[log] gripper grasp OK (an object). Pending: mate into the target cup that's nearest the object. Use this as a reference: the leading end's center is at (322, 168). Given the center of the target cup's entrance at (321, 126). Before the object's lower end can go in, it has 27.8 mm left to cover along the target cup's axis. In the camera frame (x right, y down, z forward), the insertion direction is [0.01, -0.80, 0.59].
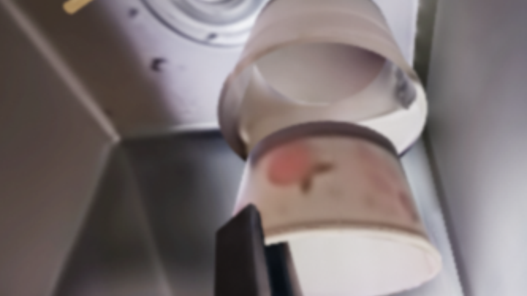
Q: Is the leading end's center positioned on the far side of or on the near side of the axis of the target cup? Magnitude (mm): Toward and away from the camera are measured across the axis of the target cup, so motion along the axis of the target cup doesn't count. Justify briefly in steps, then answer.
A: Leading end at (322, 168), target cup at (321, 126)
Gap along the axis ≈ 27.8 mm
Pushed straight in, it lands at (321, 134)
Its miss has a component of 8.3 px to the far side
Scale that way ≈ 1.06 px/mm
Offset = 8.3 / 1.06 = 7.8 mm
So: 7.8 mm to the far side

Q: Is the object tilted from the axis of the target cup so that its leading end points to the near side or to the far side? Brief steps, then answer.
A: Leading end at (322, 168)
50 mm back along its center line: (326, 247)
If it were straight, that would be at (324, 244)
The difference has a component of 3.4 px to the far side
At about 0.82 px/mm, that's 3.4 / 0.82 = 4.1 mm
Its back end leans asin(4.1 / 50) = 5° that way, so its leading end points to the near side
So: Near side

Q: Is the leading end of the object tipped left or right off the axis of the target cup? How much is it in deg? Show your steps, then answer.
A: Leading end at (322, 168)
50 mm back along its center line: (326, 247)
If it were straight, that would be at (324, 244)
The difference has a component of 2.2 px right
At about 1.88 px/mm, that's 2.2 / 1.88 = 1.2 mm
Its back end leans asin(1.2 / 50) = 1° that way, so its leading end points left
So: 1° left
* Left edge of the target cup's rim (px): (224, 128)
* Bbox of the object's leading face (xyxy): [246, 120, 398, 202]
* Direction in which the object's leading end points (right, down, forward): [-0.02, -0.85, 0.53]
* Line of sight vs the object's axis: 58°
